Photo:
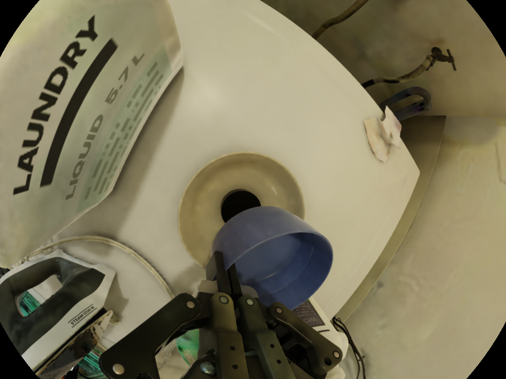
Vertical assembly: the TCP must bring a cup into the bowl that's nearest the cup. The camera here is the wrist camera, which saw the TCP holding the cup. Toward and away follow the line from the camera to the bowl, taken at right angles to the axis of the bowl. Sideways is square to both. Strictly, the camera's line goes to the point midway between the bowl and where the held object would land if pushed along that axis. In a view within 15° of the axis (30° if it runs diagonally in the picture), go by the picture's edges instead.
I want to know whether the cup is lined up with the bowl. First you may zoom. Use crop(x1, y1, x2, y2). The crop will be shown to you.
crop(80, 90, 360, 370)
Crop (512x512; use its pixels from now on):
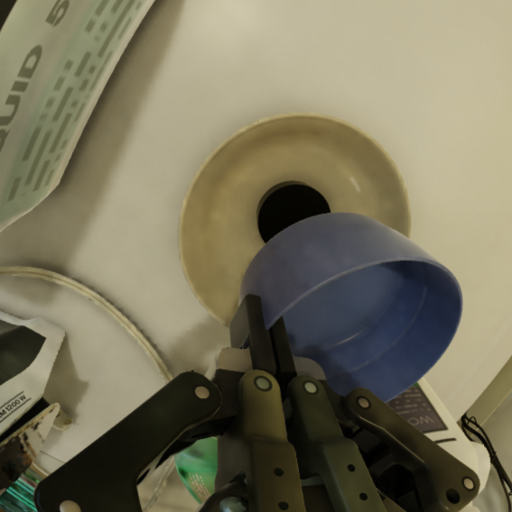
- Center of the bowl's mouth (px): x=302, y=240
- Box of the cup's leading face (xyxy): [239, 210, 400, 347]
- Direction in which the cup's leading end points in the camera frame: [-0.33, -0.35, 0.88]
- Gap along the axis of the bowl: 17.6 mm
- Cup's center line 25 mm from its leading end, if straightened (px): x=339, y=310
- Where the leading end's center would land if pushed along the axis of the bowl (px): x=317, y=274

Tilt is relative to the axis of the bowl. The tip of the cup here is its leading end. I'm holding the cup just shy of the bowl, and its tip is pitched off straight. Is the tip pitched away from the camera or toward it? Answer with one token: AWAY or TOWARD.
TOWARD

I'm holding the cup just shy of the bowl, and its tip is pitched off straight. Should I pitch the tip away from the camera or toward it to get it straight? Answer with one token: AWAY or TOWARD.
AWAY

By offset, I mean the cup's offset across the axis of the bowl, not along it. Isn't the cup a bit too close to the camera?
No

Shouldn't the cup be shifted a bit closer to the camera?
Yes
